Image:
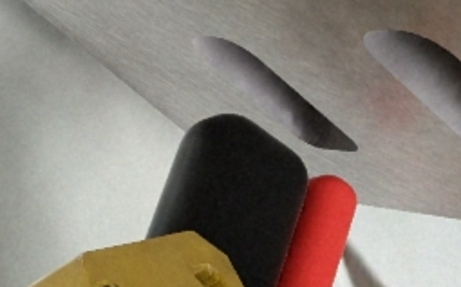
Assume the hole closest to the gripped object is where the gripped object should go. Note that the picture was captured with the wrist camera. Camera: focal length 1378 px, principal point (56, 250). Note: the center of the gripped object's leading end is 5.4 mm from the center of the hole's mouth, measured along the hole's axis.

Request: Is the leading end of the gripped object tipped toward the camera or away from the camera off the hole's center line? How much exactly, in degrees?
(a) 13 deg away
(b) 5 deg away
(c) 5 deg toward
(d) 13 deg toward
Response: a

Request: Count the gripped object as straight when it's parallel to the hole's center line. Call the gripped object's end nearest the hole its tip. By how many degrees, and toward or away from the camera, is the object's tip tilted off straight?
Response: 13 degrees, away from the camera.

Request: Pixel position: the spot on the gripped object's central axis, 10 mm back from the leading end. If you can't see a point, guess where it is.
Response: (249, 234)

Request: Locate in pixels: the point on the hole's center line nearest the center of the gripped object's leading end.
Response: (246, 136)

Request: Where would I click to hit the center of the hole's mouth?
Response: (272, 94)

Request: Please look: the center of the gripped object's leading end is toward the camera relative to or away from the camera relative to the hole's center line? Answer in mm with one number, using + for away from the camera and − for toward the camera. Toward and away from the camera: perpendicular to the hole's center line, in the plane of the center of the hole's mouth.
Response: -1

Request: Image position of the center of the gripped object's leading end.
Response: (276, 152)

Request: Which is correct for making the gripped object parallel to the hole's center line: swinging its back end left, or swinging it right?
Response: left

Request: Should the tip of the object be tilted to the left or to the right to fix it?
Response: The tip should be tilted to the right.

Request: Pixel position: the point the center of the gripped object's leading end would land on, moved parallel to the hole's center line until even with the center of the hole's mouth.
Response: (302, 110)

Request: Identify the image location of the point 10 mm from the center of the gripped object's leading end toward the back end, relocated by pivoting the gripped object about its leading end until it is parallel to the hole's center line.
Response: (227, 231)

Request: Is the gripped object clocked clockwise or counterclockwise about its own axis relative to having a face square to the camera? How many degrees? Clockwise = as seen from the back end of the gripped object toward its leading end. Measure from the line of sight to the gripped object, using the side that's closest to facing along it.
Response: clockwise, 35 deg

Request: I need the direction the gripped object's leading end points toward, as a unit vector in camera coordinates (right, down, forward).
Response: [0.34, -0.87, 0.36]

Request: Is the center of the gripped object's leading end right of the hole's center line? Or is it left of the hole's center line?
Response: right

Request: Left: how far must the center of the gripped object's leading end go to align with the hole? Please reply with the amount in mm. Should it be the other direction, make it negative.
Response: 4

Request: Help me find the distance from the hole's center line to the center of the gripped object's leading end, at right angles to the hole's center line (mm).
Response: 4 mm
